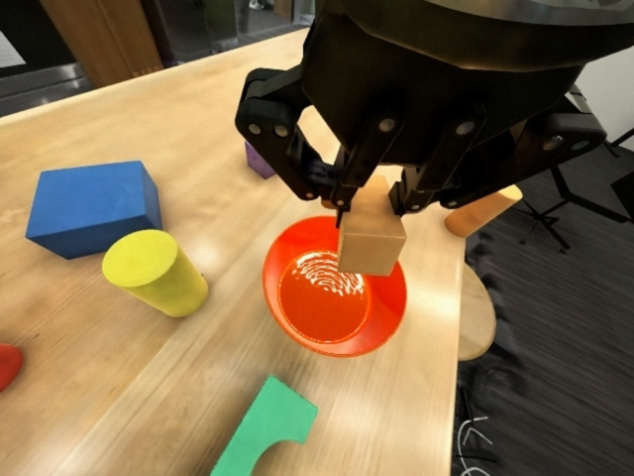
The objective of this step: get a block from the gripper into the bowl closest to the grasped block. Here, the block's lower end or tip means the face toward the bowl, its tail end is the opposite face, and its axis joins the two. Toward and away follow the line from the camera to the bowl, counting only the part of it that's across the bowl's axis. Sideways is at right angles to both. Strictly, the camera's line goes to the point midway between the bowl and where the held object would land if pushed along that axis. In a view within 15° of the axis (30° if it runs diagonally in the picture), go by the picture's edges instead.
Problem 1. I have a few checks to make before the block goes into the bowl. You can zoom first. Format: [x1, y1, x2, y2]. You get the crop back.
[190, 130, 490, 430]
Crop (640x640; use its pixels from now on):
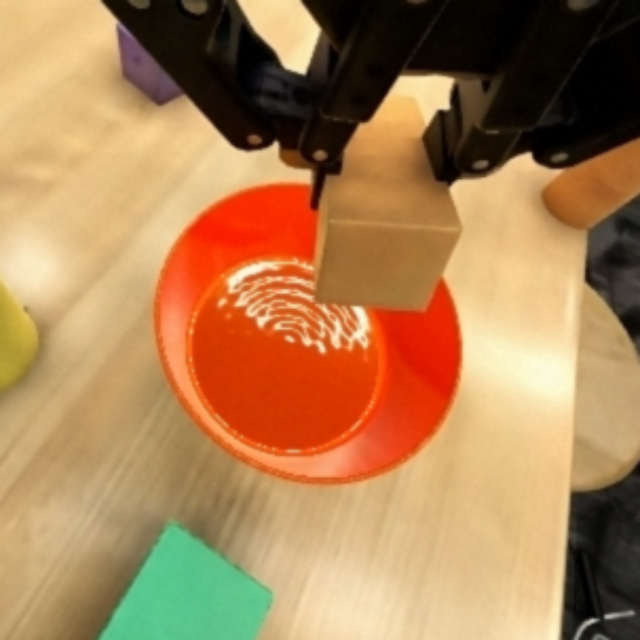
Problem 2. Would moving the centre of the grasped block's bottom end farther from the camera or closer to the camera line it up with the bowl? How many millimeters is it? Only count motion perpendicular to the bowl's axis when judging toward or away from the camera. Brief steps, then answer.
Lower end at [359, 230], bowl at [315, 305]
Gap along the axis ≈ 13.5 mm
Pushed straight in, it lands at [348, 247]
Its miss has a component of 66.1 px farther from the camera
Scale that way ≈ 2.08 px/mm
Offset = 66.1 / 2.08 = 31.8 mm
Final answer: closer, 31.8 mm
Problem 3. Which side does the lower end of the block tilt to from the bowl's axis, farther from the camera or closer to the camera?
closer
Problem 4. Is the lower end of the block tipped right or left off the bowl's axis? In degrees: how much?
right, 13 degrees
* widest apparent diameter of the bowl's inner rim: 311 px
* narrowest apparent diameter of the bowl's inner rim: 275 px
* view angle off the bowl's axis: 28 degrees
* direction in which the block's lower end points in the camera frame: [-0.03, 0.71, 0.70]
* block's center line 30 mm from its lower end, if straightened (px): [389, 183]
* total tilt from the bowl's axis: 15 degrees
